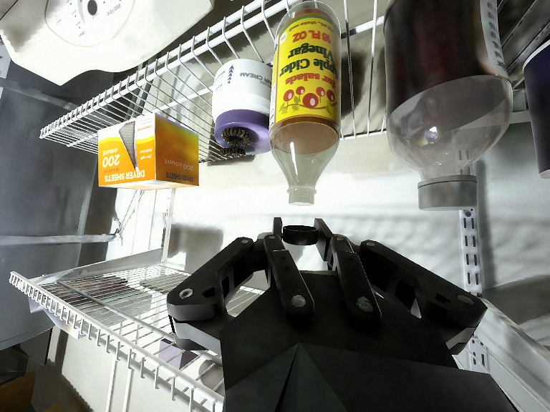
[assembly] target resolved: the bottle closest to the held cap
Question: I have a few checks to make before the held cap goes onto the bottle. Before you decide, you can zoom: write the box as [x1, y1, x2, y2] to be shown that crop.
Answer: [240, 180, 340, 280]
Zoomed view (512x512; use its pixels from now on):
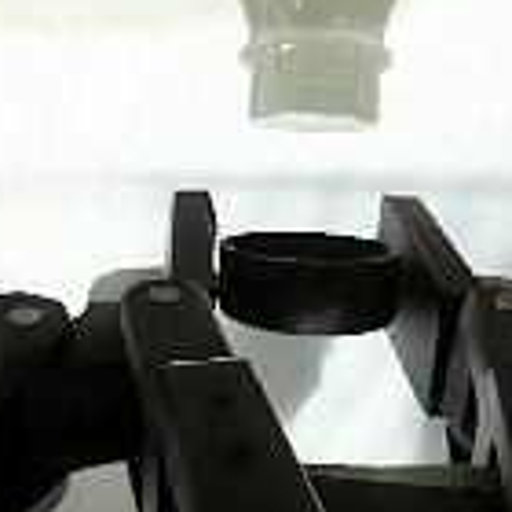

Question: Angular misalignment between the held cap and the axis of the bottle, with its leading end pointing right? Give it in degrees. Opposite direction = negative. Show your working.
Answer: Leading end at (308, 245)
10 mm back along its center line: (306, 304)
If it were straight, that would be at (305, 306)
The difference has a component of 0.2 px right
At about 6.07 px/mm, that's 0.2 / 6.07 = 0.0 mm
Its rear end leans asin(0.0 / 10) = 0° that way
Final answer: 0

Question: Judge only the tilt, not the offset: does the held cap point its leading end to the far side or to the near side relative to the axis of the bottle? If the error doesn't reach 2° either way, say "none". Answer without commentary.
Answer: Near side
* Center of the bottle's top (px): (312, 125)
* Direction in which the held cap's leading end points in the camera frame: [0.03, -1.00, -0.05]
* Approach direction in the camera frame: [0.06, -0.99, 0.12]
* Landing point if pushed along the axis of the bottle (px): (313, 111)
